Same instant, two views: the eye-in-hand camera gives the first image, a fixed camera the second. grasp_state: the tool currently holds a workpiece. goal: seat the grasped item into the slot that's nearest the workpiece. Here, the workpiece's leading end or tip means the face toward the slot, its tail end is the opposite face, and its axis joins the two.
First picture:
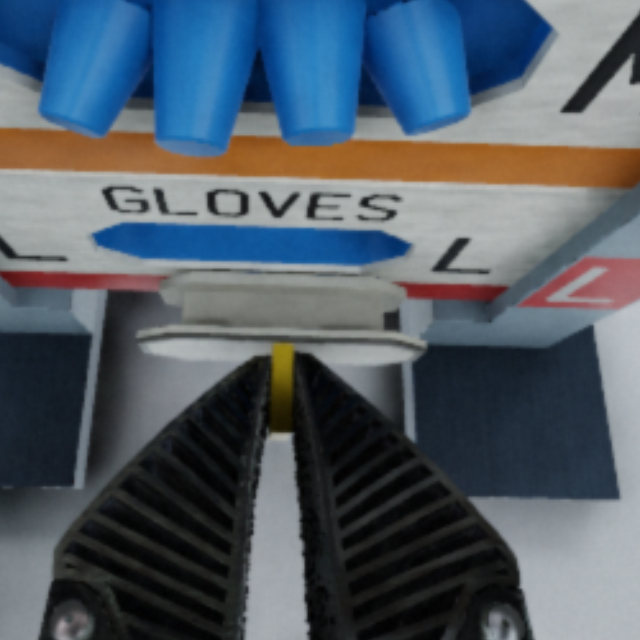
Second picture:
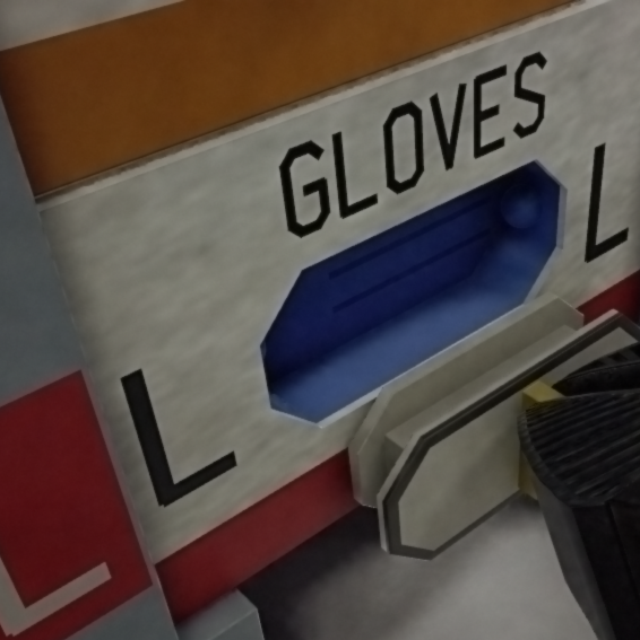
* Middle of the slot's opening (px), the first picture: [251, 249]
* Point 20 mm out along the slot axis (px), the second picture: [533, 350]
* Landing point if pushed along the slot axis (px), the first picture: [282, 283]
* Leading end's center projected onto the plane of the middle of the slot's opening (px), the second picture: [464, 394]
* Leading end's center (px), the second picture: [469, 398]
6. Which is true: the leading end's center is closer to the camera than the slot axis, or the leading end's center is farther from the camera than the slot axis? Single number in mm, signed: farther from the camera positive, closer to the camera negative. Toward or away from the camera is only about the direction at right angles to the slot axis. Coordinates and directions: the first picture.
+23.0
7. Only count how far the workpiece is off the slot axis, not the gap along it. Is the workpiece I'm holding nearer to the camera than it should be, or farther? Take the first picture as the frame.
It's farther than it should be.
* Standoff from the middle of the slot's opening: 1.3 mm
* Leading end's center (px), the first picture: [282, 289]
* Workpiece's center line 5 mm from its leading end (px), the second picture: [491, 412]
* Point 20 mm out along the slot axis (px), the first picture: [247, 361]
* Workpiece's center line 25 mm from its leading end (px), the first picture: [279, 415]
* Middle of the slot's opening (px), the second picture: [430, 291]
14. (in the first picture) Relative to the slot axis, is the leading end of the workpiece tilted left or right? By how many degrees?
0°
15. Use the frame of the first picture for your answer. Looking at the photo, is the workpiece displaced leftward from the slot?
No
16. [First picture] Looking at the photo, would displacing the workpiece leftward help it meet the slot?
Yes
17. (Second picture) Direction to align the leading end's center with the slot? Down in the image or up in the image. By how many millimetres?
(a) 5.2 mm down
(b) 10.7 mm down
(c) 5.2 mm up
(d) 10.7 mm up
d
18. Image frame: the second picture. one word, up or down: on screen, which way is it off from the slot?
down
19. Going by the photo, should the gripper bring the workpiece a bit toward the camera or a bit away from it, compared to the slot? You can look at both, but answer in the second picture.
A bit toward the camera, 21.3 mm.
